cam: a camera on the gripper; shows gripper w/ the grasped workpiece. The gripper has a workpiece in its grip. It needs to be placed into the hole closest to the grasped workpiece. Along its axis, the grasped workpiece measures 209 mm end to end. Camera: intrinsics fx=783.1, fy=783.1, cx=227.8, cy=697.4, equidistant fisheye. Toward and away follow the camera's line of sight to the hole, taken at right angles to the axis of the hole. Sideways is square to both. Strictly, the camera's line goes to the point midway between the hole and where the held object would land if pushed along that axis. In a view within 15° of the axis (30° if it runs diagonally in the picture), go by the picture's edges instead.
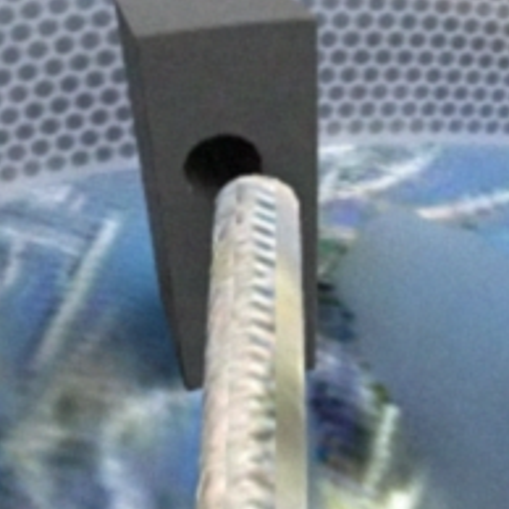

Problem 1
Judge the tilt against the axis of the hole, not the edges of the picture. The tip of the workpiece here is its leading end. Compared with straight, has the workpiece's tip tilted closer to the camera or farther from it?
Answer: Closer to the camera.
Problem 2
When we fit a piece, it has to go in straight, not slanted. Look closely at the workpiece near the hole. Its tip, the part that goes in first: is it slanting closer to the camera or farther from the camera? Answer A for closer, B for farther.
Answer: A
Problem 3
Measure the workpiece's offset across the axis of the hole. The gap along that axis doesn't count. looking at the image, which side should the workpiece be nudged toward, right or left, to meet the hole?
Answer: left
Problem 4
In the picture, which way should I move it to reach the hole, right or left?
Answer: left
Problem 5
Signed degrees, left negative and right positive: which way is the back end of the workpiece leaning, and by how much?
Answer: -16.5°
